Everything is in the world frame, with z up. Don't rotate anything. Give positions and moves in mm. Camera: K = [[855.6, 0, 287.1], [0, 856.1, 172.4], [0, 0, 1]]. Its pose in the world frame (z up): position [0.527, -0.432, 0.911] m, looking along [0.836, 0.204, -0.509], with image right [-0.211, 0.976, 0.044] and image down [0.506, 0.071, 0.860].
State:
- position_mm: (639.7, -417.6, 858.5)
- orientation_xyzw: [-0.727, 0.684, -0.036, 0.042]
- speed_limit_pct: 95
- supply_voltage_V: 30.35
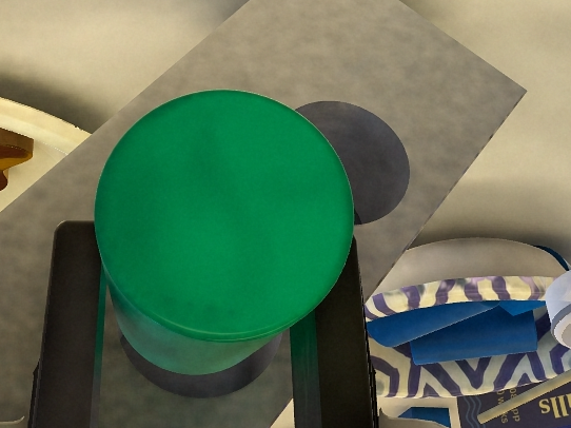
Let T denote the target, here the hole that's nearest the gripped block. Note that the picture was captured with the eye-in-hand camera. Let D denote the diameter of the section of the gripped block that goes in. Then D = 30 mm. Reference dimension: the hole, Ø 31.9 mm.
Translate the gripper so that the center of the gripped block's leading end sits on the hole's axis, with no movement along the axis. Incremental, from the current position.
(0.0, 2.2, 0.5)
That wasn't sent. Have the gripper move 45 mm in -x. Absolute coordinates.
(594.7, -417.6, 858.5)
